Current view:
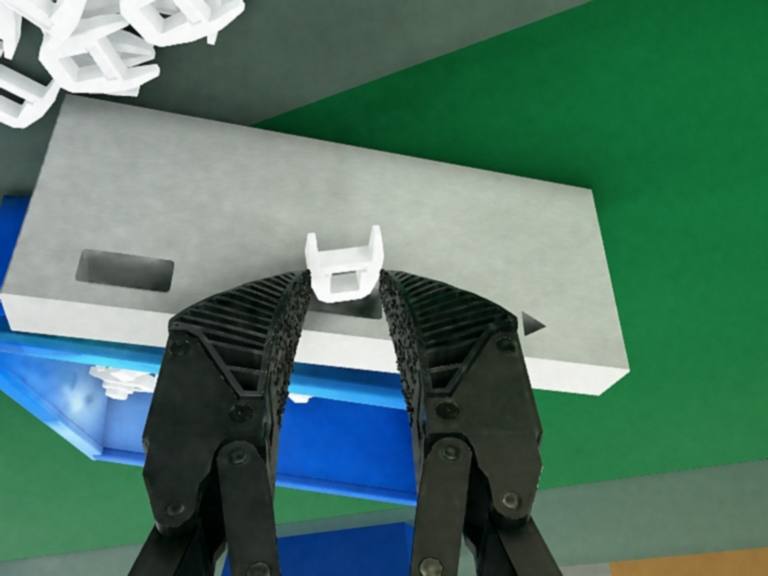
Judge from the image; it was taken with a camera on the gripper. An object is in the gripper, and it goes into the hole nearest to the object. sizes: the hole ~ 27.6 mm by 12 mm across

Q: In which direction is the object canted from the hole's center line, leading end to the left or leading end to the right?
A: right
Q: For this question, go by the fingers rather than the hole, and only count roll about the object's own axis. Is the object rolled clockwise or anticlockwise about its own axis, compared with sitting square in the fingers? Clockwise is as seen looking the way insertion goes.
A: anticlockwise
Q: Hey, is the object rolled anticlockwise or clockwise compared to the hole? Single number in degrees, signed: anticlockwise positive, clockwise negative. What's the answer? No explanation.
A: 11
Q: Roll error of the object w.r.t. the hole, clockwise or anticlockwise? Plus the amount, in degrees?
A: 11 deg anticlockwise
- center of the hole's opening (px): (341, 299)
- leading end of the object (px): (343, 292)
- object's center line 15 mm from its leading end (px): (344, 266)
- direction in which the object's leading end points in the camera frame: [-0.07, 0.54, 0.84]
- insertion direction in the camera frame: [-0.26, 0.52, 0.81]
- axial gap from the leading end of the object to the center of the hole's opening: 4 mm
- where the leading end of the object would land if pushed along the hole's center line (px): (340, 299)
